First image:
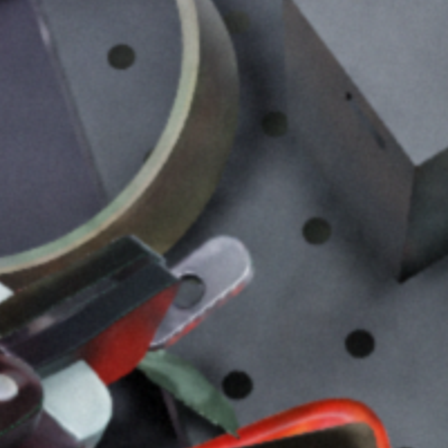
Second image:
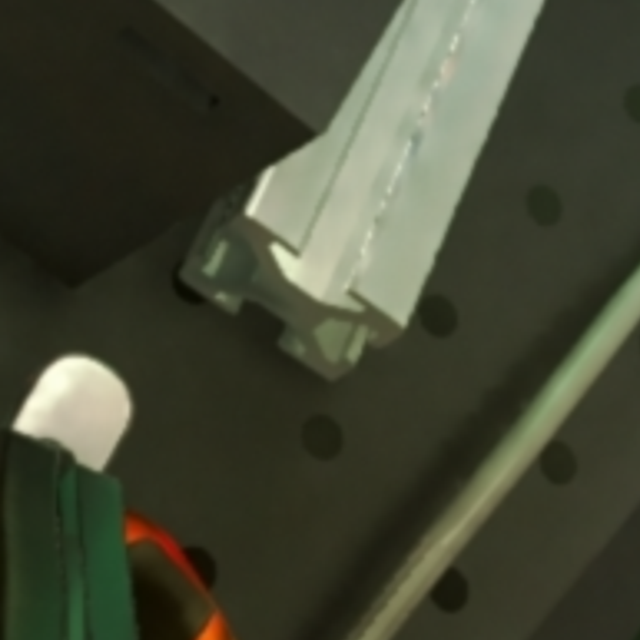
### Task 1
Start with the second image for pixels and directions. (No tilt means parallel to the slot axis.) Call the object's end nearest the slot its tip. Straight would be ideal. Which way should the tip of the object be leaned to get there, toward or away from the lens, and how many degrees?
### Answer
Away from the lens, 9°
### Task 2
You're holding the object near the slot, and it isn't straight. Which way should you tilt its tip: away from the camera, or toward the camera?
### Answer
away
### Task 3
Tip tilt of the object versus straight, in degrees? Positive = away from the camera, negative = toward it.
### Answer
-9°
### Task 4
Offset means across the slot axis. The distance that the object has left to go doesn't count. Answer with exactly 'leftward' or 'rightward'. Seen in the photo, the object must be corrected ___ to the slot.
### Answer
leftward
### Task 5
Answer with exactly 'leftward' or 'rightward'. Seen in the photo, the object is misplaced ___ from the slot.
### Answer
rightward
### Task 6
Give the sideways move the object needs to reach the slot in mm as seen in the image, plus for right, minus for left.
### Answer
-9.8 mm
